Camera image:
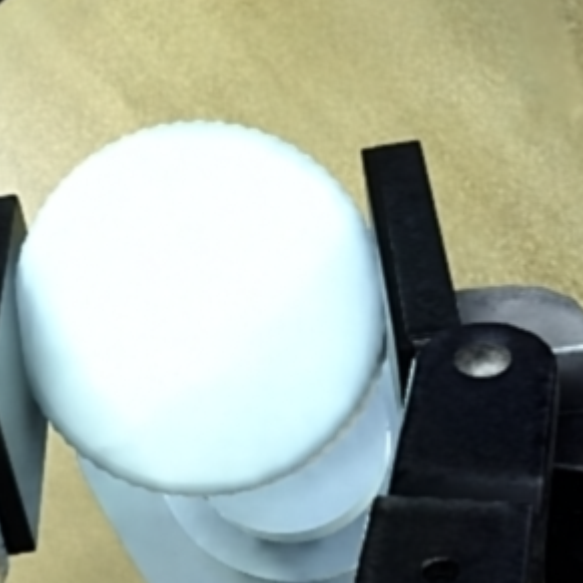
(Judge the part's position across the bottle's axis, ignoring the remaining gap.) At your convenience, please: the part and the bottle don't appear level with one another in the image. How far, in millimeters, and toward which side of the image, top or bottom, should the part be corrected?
Toward the bottom, 7 mm
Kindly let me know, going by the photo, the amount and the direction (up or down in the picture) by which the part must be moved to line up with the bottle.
Down, 7 mm
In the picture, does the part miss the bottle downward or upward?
It misses upward in the picture.
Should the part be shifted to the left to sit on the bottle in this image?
No
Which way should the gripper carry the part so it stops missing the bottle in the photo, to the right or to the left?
It should carry it to the right.
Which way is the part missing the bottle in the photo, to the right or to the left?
It's missing it to the left.
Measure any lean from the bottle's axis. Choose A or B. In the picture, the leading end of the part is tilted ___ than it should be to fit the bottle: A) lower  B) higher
B
